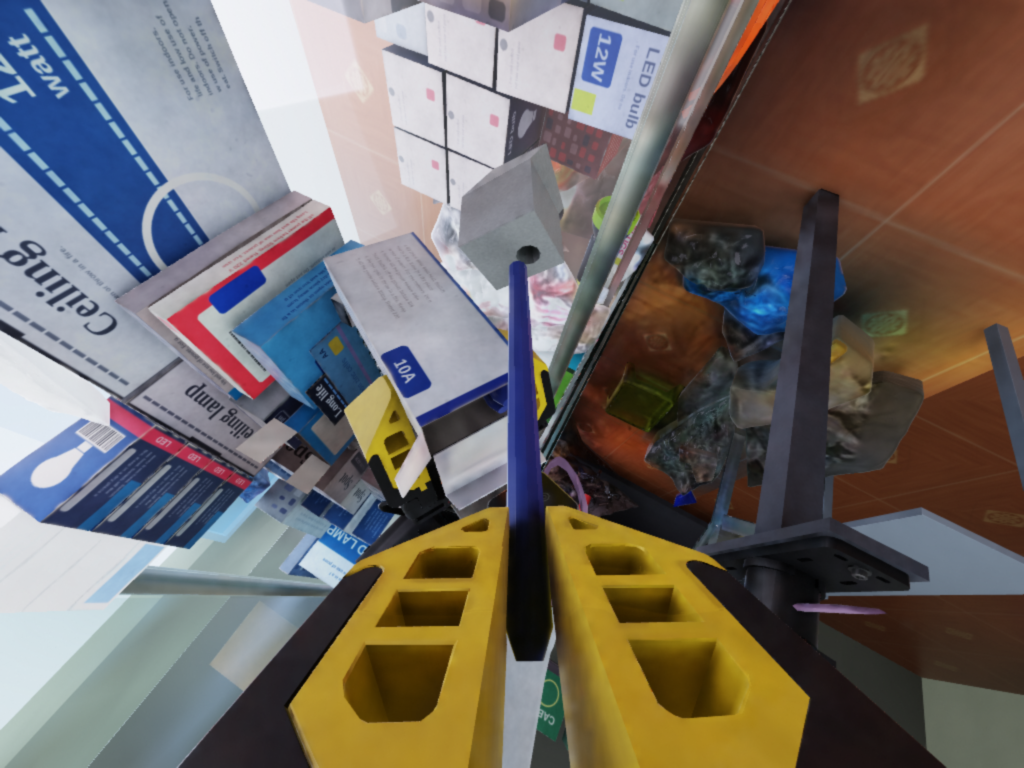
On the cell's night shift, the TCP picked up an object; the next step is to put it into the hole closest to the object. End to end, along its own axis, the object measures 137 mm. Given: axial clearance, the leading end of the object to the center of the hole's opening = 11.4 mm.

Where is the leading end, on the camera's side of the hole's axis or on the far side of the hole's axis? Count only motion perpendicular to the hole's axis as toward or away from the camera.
Camera's side
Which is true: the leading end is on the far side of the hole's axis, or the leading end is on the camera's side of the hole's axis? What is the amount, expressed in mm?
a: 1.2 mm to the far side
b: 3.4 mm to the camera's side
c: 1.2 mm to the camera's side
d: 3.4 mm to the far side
b
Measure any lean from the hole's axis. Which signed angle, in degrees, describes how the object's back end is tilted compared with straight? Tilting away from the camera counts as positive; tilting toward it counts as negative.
-8.7°
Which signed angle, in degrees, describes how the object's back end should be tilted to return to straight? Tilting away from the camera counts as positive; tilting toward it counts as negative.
+8.7°
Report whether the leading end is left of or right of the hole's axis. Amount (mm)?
4.9 mm left
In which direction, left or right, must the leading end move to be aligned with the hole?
Right
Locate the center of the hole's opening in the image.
(528, 255)
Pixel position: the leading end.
(517, 268)
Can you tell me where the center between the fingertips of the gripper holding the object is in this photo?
(527, 524)
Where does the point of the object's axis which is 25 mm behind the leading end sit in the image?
(519, 307)
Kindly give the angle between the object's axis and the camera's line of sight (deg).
35.9
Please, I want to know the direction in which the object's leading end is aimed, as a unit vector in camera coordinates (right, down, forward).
[-0.01, -0.80, 0.60]
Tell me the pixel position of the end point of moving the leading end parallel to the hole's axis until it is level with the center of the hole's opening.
(517, 249)
